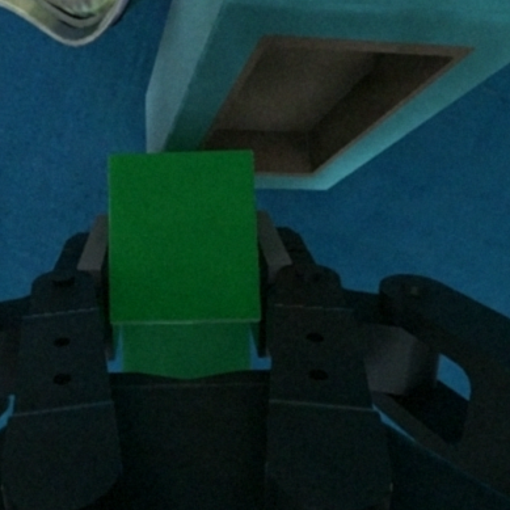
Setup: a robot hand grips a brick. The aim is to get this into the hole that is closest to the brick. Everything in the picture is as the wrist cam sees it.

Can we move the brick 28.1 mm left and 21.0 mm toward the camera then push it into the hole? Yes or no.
No. That move goes the wrong way. Swing the brick's rear end 5° toward the camera, pivoting on its leading end. Turn it 10° clockwise, as seen from its rear end. Shift the brick 28.1 mm right and 21.0 mm toward the camera. Then push it straight in.
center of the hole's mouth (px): [294, 125]
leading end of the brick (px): [180, 183]
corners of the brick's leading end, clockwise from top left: [107, 154], [253, 149], [229, 203], [131, 206]
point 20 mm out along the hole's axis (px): [301, 211]
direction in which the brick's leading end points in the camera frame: [-0.02, -0.99, 0.16]
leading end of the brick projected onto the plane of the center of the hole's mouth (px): [180, 163]
